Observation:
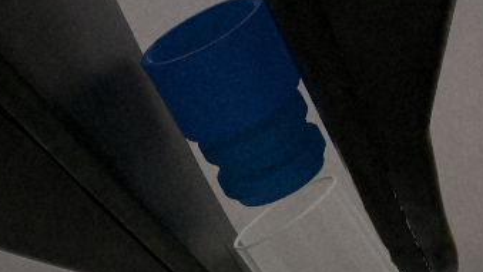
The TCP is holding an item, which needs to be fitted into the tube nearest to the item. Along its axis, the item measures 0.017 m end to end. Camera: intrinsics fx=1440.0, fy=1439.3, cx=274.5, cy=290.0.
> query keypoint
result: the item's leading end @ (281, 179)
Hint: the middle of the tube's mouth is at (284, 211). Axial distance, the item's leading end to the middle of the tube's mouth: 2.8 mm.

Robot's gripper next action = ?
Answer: Tilt the item's back end 6 degrees left and 11 degrees away from the camera, pivoting on its leading end. Shift the item 2 mm left. Then slide it straight in.
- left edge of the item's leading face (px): (232, 207)
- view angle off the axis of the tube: 78 degrees
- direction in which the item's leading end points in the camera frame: [0.44, 0.79, 0.42]
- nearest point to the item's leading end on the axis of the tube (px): (268, 188)
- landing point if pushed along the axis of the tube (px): (297, 202)
